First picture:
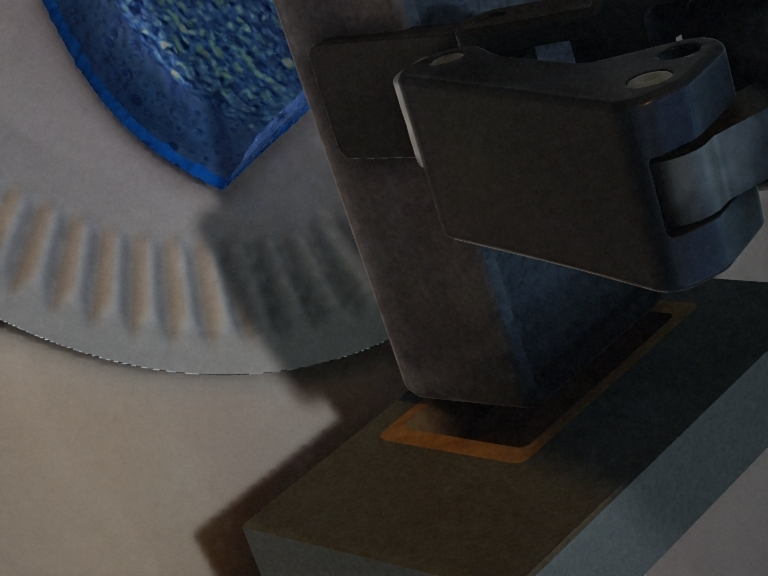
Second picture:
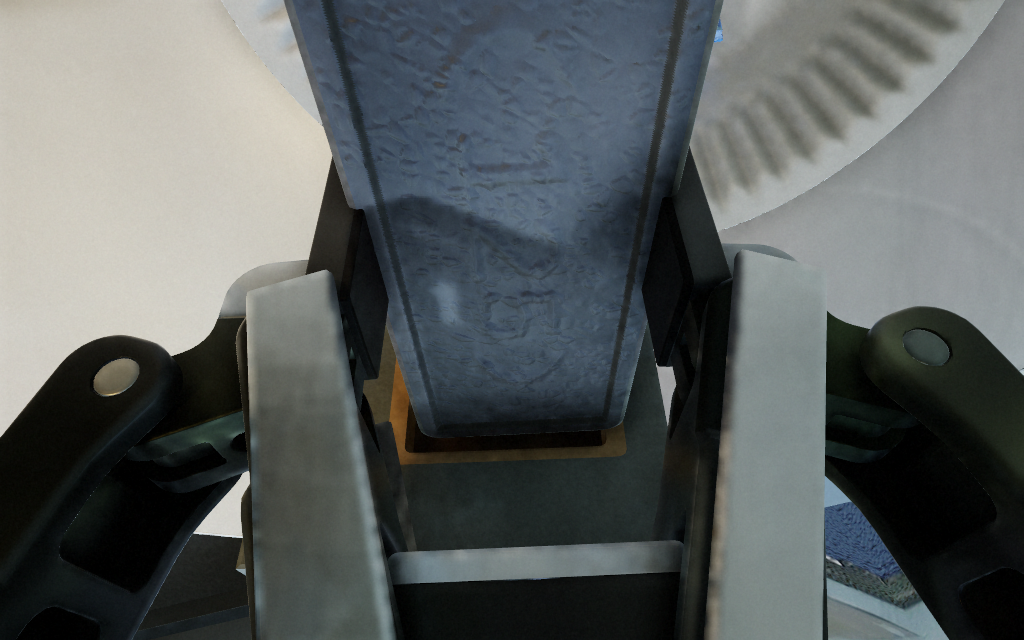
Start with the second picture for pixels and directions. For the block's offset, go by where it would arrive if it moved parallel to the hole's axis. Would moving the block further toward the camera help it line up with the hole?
Yes
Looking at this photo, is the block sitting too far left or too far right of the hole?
It's sitting too far right.
